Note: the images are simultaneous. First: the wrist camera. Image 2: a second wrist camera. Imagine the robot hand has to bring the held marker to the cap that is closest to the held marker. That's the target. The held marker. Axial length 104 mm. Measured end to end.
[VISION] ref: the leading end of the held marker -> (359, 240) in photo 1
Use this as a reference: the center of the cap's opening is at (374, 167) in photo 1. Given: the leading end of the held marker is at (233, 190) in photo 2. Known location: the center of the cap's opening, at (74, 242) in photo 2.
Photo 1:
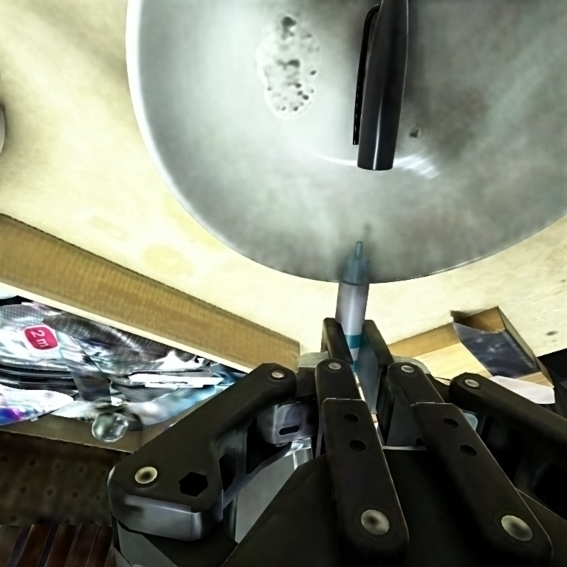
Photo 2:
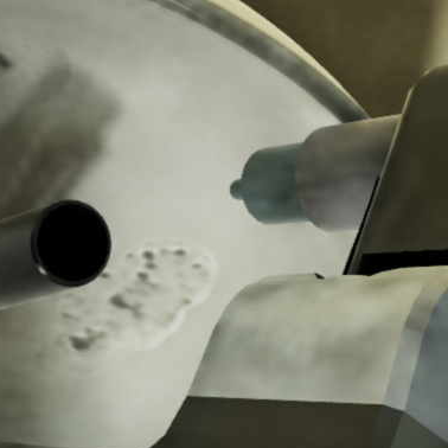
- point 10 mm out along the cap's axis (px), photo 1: (371, 195)
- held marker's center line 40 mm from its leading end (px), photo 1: (348, 333)
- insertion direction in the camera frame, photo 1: [0.01, -0.89, -0.45]
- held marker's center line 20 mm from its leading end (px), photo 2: (354, 175)
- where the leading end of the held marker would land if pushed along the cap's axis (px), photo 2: (92, 235)
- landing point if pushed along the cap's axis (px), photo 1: (367, 165)
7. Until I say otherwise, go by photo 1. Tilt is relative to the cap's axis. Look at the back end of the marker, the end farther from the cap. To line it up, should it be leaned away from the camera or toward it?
Away
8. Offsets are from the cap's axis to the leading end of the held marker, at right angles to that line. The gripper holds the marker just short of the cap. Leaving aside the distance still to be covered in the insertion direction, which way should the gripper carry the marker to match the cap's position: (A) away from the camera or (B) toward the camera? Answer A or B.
B
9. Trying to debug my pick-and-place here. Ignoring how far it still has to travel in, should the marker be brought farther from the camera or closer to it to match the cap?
Closer
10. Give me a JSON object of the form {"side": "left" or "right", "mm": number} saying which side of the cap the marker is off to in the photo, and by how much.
{"side": "left", "mm": 2.3}
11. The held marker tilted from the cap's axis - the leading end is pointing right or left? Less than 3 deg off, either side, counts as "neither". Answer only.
neither
